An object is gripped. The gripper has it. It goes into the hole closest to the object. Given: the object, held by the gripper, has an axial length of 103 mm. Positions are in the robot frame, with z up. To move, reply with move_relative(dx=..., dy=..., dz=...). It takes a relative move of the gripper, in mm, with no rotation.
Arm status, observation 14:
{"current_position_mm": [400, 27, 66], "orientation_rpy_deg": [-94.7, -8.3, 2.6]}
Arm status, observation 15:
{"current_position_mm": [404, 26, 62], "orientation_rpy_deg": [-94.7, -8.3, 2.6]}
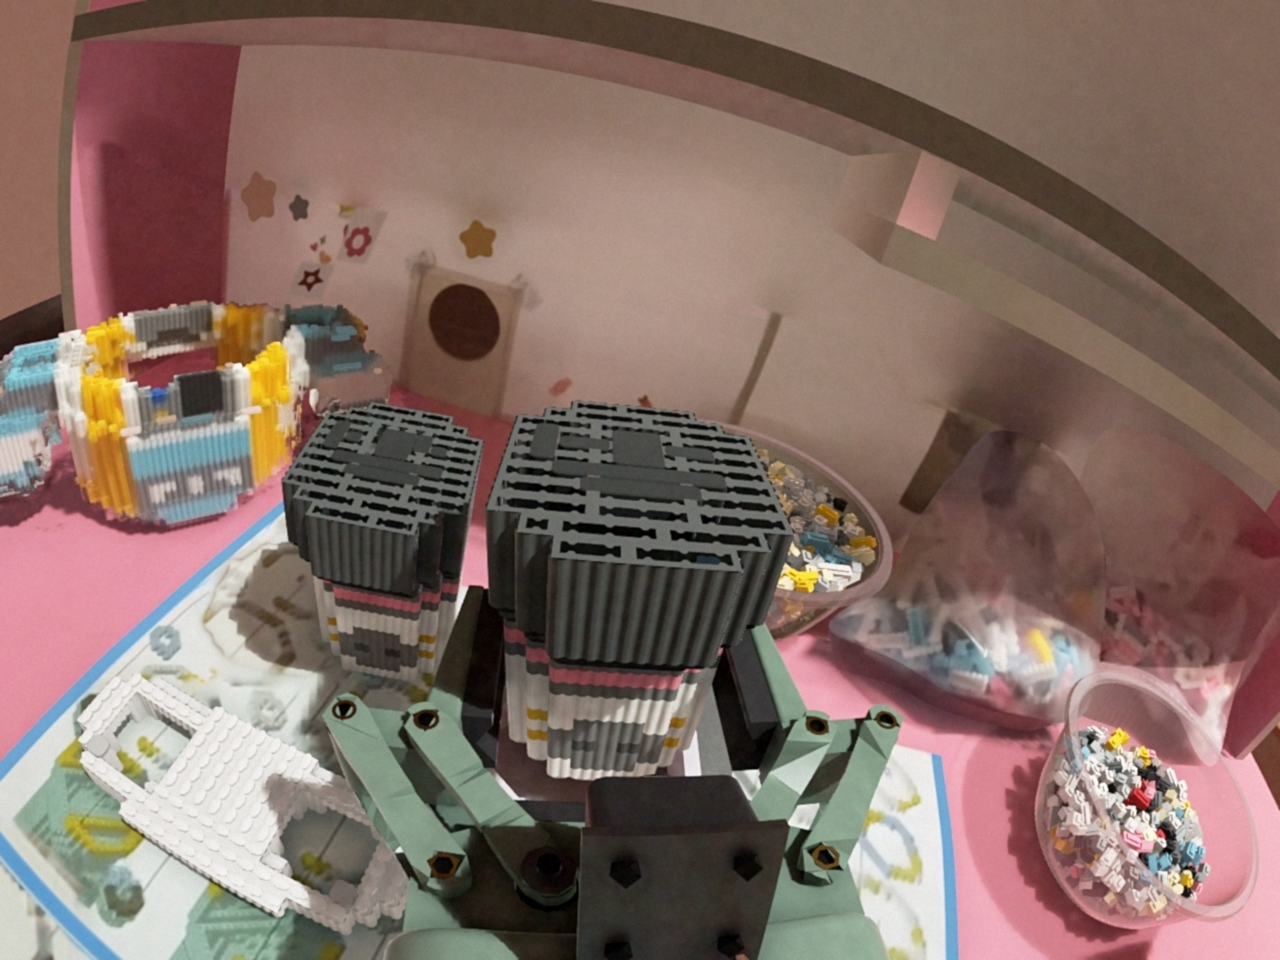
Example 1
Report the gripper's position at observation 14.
[400, 27, 66]

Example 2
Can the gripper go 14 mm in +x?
move_relative(dx=14, dy=0, dz=0)

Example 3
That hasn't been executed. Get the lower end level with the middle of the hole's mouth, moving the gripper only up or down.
move_relative(dx=0, dy=0, dz=-7)
